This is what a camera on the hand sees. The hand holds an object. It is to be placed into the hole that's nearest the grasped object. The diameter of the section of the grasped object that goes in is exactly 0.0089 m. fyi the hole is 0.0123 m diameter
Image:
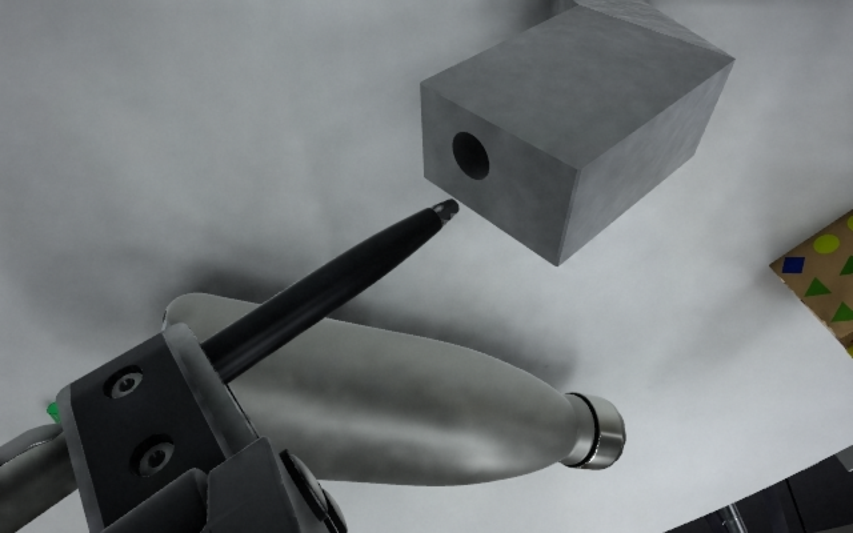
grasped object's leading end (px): (455, 204)
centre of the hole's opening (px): (470, 156)
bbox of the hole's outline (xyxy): [452, 131, 489, 179]
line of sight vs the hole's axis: 54.1°
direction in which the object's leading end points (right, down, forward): [0.74, -0.52, 0.42]
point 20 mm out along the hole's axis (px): (406, 195)
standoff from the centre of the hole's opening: 10.9 mm
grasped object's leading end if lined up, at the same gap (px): (436, 176)
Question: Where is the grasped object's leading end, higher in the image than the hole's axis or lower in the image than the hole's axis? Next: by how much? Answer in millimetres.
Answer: 7.6 mm lower
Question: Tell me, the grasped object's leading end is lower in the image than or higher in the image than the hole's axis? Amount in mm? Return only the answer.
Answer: 7.6 mm lower
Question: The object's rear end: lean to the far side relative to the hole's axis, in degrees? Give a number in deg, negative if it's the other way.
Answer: 0.7
